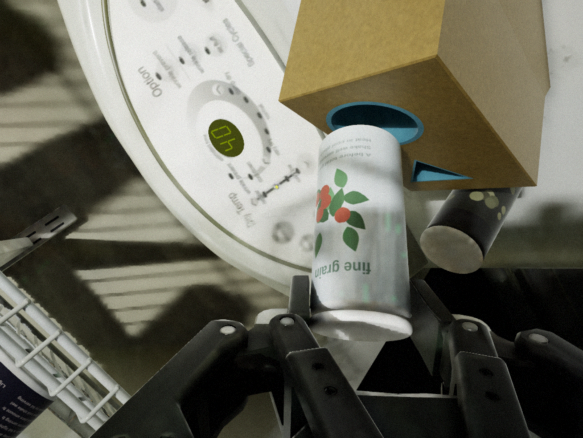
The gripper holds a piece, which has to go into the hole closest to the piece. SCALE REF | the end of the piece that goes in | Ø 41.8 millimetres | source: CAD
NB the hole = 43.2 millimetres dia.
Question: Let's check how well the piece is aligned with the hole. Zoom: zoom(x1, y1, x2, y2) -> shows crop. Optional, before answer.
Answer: zoom(190, 0, 550, 360)
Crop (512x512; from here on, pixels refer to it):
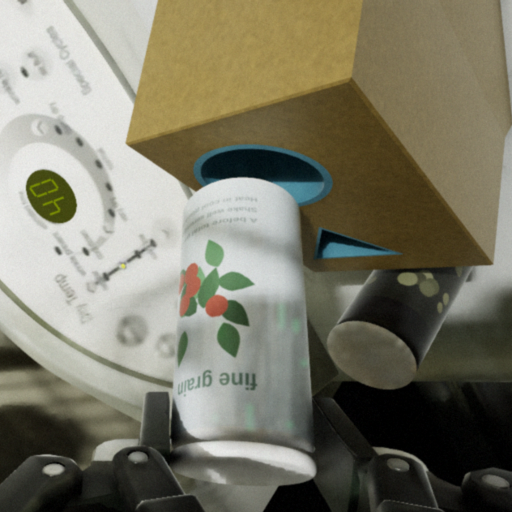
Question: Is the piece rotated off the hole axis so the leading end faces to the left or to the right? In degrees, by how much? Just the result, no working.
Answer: left, 8°
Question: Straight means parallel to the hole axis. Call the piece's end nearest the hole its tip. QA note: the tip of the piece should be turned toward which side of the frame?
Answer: Right
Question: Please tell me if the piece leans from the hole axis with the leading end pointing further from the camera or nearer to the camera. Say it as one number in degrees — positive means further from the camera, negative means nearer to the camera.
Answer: 15
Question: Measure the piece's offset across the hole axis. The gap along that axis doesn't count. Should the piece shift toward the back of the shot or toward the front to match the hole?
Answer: Toward the front
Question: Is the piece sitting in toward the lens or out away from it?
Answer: out
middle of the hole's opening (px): (260, 180)
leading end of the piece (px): (240, 212)
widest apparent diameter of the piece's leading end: 114 px
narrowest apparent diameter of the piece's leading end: 69 px
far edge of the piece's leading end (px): (237, 244)
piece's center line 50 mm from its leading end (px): (238, 340)
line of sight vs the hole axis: 65°
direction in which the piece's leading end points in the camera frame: [0.09, -0.89, 0.45]
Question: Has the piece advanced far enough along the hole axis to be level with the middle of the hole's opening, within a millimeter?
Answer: no
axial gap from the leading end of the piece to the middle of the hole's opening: 0.0116 m
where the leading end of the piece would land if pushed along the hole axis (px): (245, 183)
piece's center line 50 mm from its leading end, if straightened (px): (215, 348)
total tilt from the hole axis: 17°
